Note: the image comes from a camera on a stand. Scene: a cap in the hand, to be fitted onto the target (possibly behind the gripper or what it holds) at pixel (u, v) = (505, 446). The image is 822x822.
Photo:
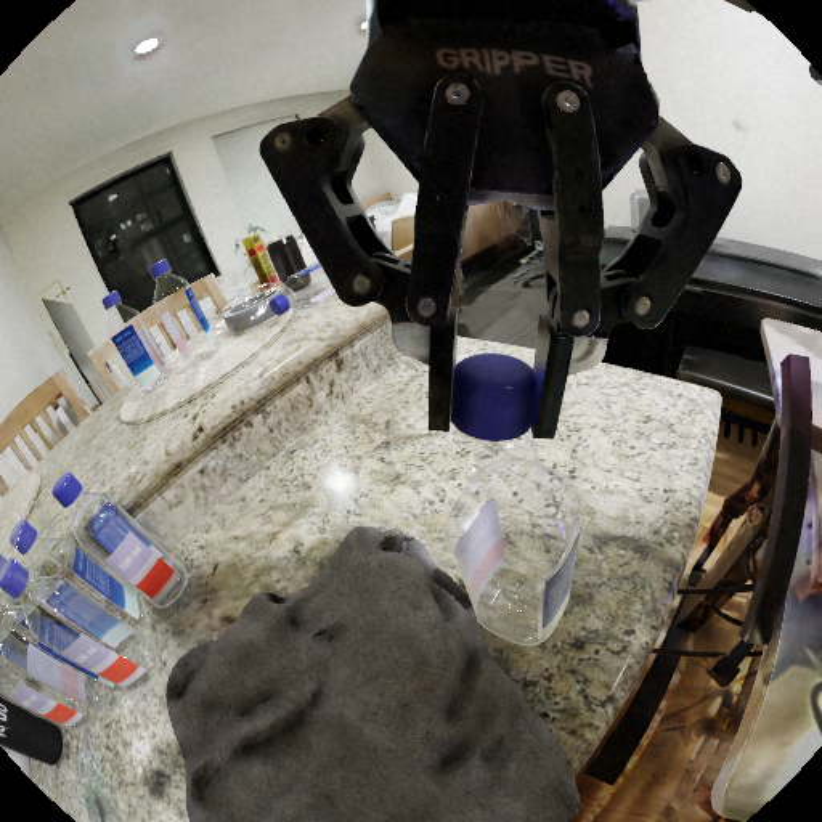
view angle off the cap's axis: 56°
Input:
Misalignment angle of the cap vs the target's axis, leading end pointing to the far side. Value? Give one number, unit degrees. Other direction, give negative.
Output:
-4
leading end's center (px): (491, 415)
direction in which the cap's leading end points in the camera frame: [0.04, 0.83, 0.55]
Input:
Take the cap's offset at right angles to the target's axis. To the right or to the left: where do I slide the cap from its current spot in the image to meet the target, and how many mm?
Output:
To the right, 3 mm
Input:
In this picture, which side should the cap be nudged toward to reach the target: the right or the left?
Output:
It should be nudged toward the right.
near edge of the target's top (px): (509, 470)
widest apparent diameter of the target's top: 65 px
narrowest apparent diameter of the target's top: 46 px
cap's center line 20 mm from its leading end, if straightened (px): (483, 370)
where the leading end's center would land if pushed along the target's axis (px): (495, 442)
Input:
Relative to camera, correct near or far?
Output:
Near
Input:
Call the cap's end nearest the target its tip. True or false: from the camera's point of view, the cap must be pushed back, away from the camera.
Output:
False
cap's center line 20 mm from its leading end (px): (495, 367)
